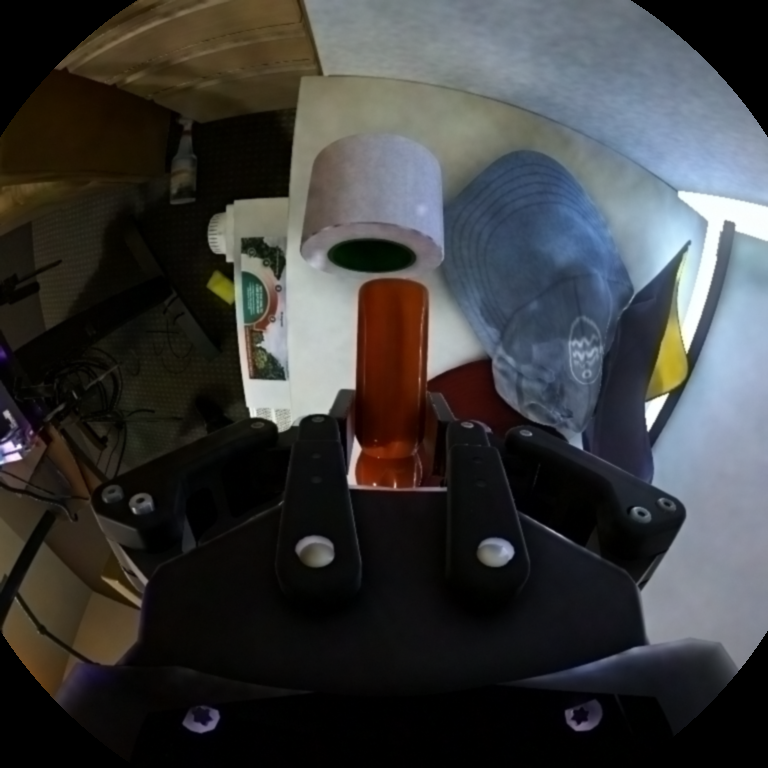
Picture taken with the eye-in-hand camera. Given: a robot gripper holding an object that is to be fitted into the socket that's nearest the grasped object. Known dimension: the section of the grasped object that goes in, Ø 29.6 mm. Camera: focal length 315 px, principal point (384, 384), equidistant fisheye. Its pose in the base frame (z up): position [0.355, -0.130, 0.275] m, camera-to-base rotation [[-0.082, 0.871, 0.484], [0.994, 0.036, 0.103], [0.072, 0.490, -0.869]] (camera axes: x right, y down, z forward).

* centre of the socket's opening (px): (371, 257)
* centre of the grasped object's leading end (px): (394, 283)
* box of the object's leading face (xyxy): [361, 276, 426, 290]
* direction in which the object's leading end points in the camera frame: [0.03, -0.99, -0.10]
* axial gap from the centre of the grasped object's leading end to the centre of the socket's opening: 1.4 cm
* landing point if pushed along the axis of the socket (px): (394, 254)
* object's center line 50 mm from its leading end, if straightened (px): (390, 404)

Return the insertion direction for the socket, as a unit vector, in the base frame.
[-0.87, 0.00, -0.49]

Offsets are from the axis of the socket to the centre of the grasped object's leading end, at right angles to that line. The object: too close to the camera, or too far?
Too close

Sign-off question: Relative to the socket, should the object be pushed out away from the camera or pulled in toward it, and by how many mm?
Out away from the camera, 4 mm

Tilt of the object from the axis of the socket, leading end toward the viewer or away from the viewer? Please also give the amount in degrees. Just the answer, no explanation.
toward, 6.1°

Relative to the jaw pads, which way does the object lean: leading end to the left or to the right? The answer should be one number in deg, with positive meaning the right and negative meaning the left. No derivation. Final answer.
-0.9

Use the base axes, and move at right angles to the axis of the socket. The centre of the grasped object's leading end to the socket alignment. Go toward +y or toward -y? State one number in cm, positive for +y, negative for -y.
-1.0

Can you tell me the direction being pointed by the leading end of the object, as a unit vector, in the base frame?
[-0.92, -0.02, -0.40]

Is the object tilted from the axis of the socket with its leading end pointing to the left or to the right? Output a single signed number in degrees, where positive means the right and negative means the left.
-0.6
